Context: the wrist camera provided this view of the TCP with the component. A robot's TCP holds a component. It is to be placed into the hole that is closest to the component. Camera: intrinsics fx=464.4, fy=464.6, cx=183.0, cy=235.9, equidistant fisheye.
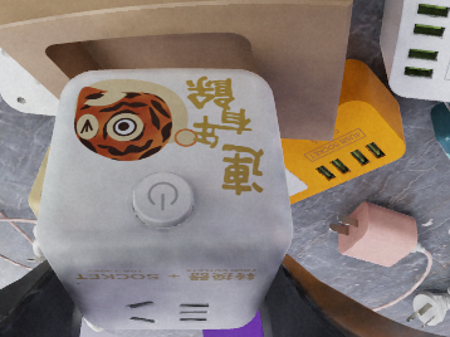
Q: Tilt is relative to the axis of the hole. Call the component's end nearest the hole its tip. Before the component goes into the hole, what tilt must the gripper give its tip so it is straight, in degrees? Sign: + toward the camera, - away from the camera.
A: +19°
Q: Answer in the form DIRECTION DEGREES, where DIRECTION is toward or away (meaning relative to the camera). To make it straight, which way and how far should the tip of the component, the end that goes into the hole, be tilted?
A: toward 19
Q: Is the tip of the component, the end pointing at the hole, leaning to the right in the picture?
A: No
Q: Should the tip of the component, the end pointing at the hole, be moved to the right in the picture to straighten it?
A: Yes
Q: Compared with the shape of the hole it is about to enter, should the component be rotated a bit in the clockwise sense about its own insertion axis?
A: No
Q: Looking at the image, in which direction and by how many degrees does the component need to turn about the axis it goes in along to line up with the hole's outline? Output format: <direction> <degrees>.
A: counterclockwise 13
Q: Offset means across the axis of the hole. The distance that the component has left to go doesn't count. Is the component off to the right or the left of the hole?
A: It's off to the right.
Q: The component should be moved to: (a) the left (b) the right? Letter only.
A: a
